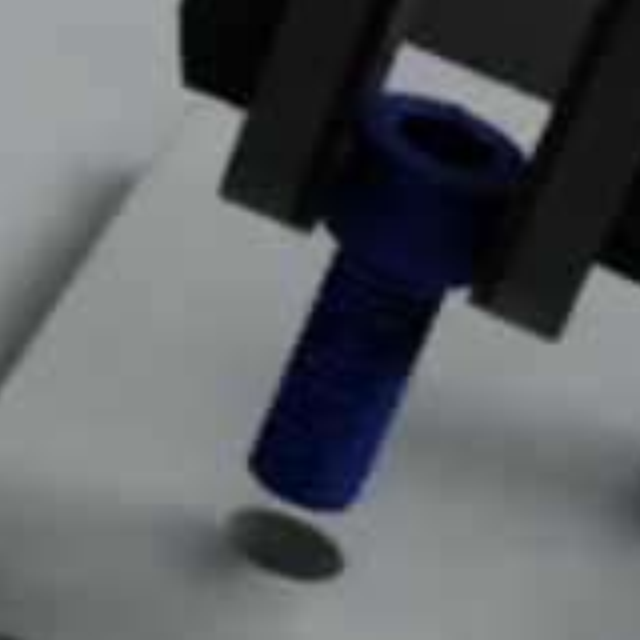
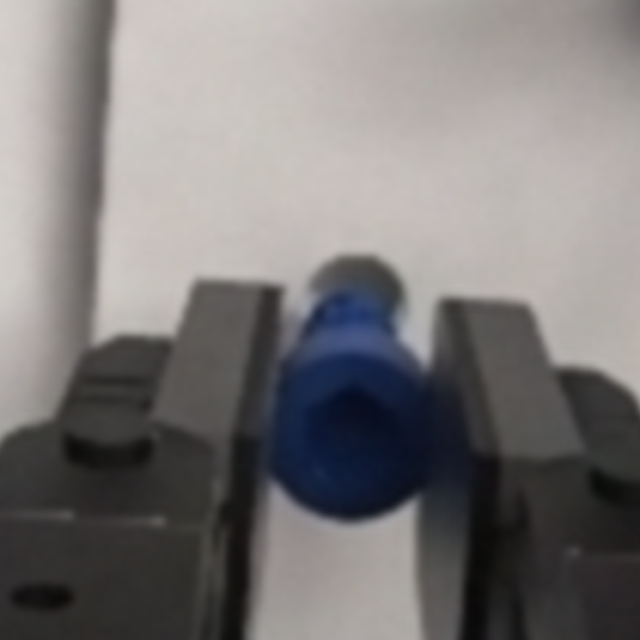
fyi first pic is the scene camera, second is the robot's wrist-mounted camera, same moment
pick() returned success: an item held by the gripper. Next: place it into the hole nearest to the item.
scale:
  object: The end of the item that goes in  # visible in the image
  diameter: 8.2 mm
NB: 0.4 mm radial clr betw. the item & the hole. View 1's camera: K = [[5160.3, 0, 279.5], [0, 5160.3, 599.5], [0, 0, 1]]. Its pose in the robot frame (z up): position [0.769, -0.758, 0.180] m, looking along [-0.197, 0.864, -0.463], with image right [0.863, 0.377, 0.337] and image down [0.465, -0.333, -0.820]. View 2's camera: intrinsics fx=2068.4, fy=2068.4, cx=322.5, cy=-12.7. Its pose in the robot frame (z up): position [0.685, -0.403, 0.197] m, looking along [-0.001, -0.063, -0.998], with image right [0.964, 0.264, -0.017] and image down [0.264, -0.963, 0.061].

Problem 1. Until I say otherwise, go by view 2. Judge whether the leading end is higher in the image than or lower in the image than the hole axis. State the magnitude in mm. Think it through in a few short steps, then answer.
Leading end at (349, 338), hole at (354, 306)
Gap along the axis ≈ 5.8 mm
Pushed straight in, it lands at (349, 323)
Its miss has a component of 17.4 px down in the image
Scale that way ≈ 11.1 px/mm
Offset = 17.4 / 11.1 = 1.6 mm
=> lower, 1.6 mm
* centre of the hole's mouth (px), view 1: (282, 543)
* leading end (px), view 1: (301, 482)
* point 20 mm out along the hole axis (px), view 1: (380, 304)
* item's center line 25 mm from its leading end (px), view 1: (428, 181)
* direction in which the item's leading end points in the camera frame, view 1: [-0.34, 0.80, 0.49]
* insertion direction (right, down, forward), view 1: [-0.34, 0.82, 0.46]
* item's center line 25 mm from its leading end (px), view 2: (351, 425)
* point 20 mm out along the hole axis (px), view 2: (354, 360)
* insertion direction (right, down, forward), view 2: [0.02, -0.06, 1.00]
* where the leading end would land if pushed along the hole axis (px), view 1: (273, 550)
